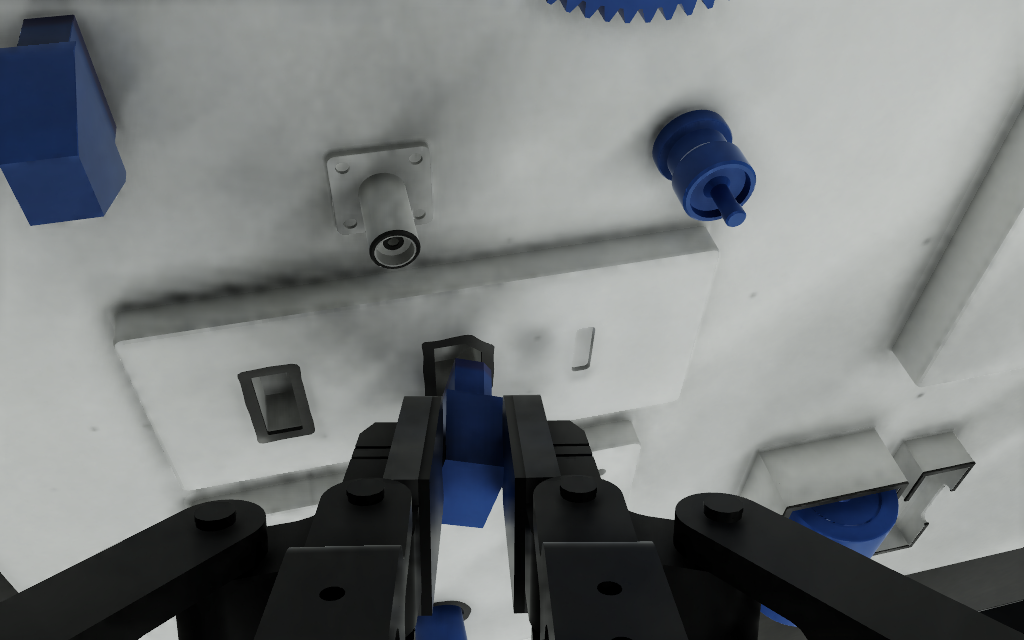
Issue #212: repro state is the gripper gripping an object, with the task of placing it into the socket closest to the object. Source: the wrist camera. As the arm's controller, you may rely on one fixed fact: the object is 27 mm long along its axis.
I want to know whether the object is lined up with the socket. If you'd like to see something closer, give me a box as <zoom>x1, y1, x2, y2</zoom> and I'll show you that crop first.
<zoom>360, 290, 570, 500</zoom>
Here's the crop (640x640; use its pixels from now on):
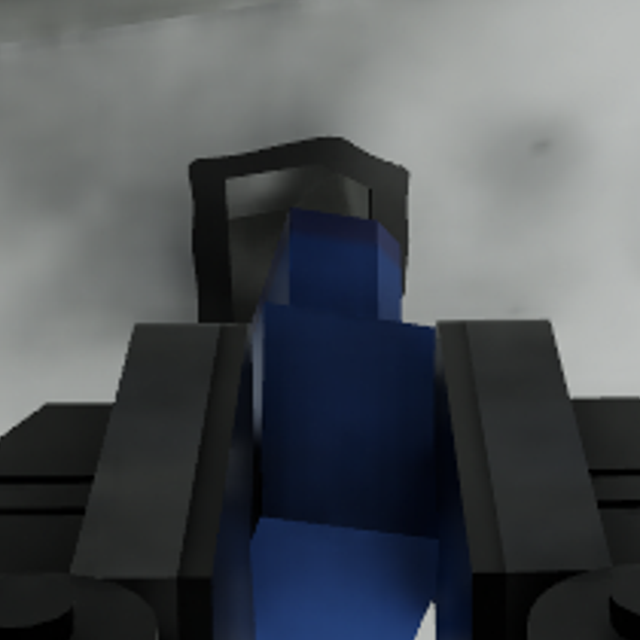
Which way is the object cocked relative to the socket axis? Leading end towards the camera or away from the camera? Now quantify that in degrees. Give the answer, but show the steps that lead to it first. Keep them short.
If it were straight, the object would be seen about 53° from end-on
It's seen about 50° from end-on
Its back end leans 53 - 50 = 3° towards the camera, so its leading end points away from the camera
Answer: away, 3 degrees
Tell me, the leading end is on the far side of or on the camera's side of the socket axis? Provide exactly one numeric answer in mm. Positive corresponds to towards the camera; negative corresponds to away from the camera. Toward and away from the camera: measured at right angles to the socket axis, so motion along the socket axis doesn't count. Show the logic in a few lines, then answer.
Leading end at [320, 295], socket at [301, 254]
Gap along the axis ≈ 3.4 mm
Pushed straight in, it lands at [310, 257]
Its miss has a component of 4.9 px away from the camera
Scale that way ≈ 8.9 px/mm
Offset = 4.9 / 8.9 = 0.6 mm
Answer: -0.6
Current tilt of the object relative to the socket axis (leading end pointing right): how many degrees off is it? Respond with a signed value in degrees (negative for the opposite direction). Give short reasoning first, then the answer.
Leading end at [320, 295]
20 mm back along its center line: [320, 538]
If it were straight, that would be at [383, 538]
The difference has a component of 61.4 px left
At about 15.85 px/mm, that's 61.4 / 15.85 = 3.9 mm
Its back end leans asin(3.9 / 20) = 11° that way, so its leading end points right
Answer: 11
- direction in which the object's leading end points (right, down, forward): [-0.04, -0.71, 0.70]
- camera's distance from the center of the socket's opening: 18.4 cm
